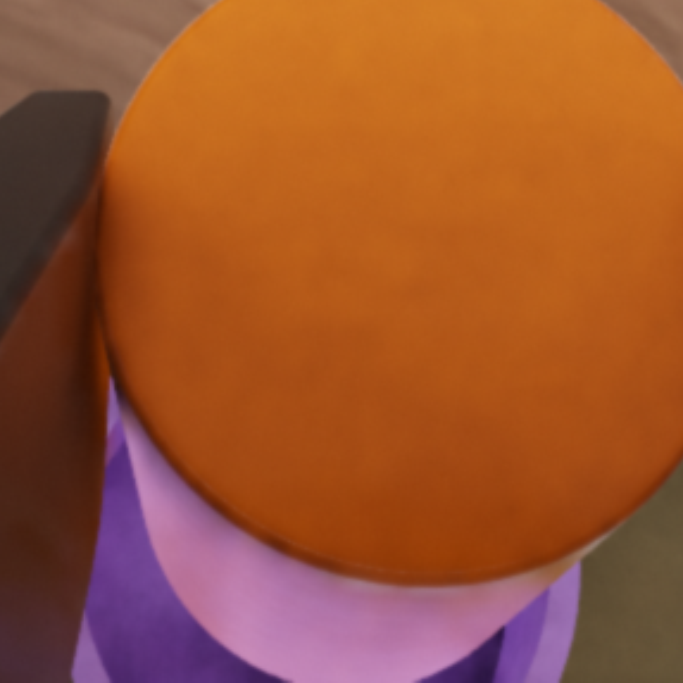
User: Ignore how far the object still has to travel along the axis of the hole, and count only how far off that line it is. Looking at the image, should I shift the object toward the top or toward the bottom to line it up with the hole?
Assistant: Shift it toward the bottom of the image.
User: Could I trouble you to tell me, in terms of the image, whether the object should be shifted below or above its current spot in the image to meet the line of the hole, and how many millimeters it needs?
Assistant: Below, 4.5 mm
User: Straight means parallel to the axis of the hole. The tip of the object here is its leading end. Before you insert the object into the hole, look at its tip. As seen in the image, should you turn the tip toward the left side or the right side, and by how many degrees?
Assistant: The left side, 5 degrees
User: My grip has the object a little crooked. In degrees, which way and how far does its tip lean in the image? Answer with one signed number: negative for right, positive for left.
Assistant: -5°
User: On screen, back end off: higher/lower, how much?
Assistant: Lower, 3°
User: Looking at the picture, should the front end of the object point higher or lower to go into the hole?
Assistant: lower
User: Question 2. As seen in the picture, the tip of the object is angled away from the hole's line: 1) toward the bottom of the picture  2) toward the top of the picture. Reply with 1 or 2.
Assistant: 2
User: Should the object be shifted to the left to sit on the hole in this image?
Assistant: Yes
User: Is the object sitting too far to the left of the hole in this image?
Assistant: No
